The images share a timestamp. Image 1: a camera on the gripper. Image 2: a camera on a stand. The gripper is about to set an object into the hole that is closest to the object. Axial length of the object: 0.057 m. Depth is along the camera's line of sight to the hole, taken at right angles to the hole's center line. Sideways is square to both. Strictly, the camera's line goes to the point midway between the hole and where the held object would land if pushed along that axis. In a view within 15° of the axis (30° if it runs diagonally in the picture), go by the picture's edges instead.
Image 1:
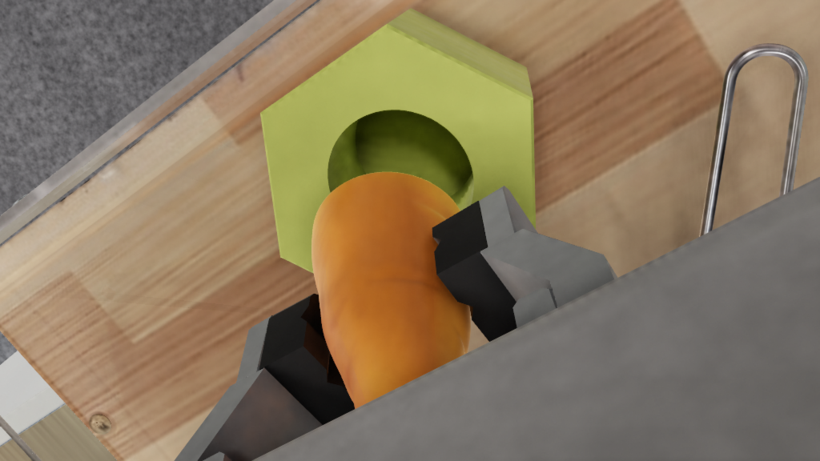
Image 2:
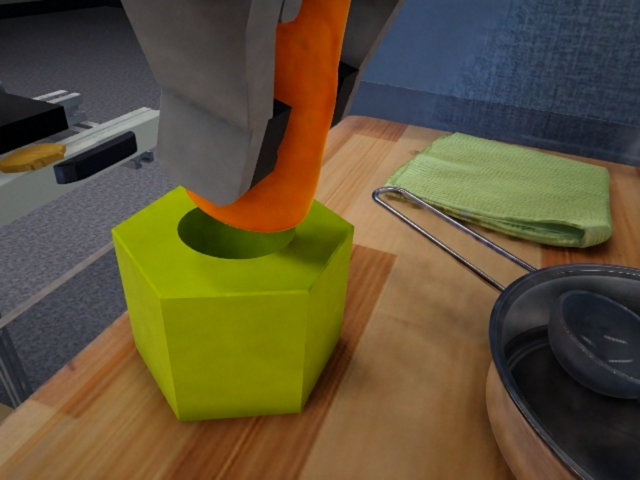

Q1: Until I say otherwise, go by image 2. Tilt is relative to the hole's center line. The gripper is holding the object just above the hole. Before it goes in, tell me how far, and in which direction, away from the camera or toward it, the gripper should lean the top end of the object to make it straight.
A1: 8 degrees, away from the camera
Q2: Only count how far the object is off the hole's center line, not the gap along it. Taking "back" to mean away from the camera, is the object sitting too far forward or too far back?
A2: too far forward
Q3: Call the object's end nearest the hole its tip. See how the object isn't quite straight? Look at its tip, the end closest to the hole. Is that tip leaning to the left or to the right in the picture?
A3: Left
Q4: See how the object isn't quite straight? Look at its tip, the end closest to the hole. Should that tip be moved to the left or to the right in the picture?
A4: Right
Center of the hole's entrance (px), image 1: [399, 183]
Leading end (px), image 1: [389, 238]
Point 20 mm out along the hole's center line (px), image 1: [386, 212]
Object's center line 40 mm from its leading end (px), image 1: [393, 375]
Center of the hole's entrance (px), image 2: [237, 226]
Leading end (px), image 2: [247, 193]
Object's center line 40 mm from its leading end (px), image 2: [289, 31]
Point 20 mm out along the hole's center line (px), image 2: [235, 159]
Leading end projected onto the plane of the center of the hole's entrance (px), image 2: [248, 239]
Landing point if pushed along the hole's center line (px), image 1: [398, 215]
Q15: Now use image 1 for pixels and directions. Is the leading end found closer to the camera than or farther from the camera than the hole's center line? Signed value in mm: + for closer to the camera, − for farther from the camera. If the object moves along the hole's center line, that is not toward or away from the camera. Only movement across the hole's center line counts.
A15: -7
